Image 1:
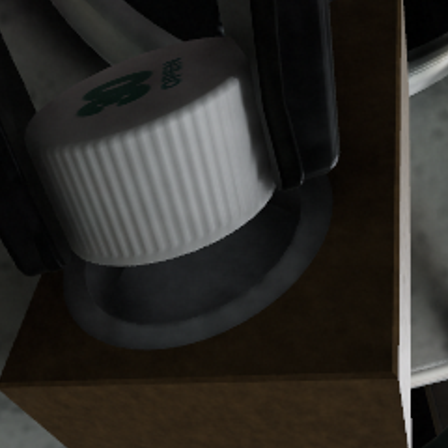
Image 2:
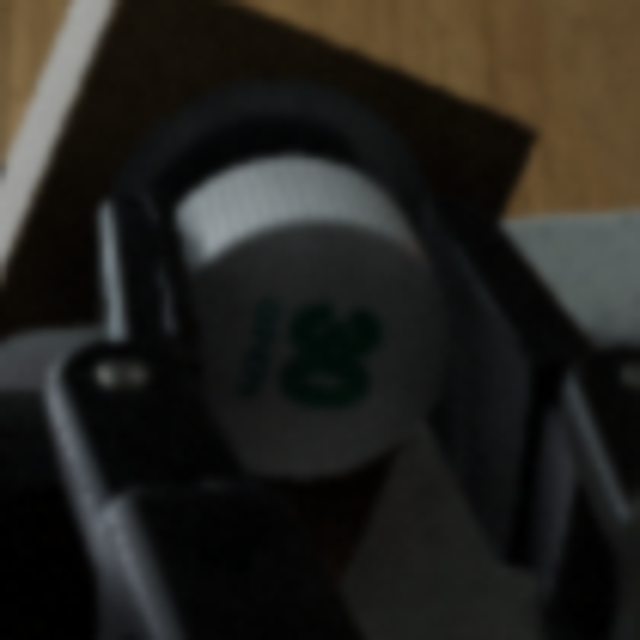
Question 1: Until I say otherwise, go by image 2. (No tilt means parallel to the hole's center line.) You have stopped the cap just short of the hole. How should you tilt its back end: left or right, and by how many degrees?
Right, 8°
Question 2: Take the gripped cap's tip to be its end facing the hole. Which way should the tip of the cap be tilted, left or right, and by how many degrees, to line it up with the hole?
Left, 8 degrees
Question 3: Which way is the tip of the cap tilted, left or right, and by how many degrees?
Right, 8 degrees
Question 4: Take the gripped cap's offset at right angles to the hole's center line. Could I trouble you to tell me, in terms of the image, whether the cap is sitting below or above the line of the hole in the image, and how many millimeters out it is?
Below, 1.9 mm
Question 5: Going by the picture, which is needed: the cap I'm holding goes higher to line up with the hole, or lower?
higher
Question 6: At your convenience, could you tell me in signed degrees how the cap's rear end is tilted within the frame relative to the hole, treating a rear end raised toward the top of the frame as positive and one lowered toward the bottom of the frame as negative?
-10°
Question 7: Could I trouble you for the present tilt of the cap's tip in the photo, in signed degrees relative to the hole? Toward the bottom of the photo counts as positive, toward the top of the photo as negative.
-10°
